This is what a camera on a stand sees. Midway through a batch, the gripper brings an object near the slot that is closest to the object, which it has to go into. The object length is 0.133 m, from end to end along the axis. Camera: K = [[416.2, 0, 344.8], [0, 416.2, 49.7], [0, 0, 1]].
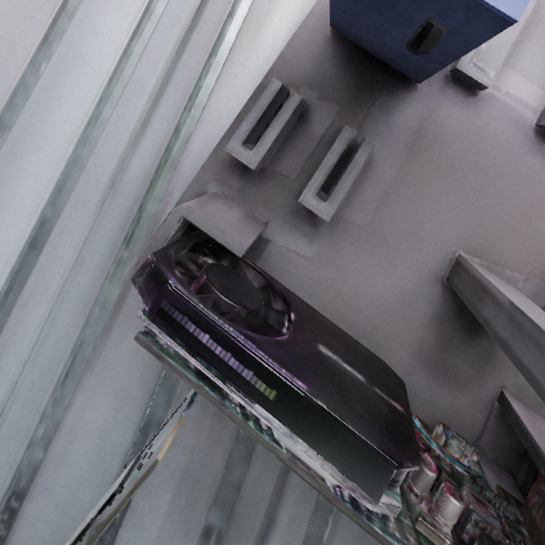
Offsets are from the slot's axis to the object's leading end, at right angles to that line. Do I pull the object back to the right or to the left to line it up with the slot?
right

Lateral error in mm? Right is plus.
-0.9 mm

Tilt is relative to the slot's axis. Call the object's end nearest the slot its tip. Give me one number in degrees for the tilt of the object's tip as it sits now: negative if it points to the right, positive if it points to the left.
-7.1°

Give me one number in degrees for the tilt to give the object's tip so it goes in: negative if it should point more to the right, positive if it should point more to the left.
+7.1°

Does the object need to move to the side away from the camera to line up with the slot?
No

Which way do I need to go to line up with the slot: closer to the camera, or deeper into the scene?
Closer to the camera.

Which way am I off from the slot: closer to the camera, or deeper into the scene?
Deeper into the scene.

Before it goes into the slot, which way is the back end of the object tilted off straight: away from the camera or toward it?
The back end is tilted 8.7° away from the camera.
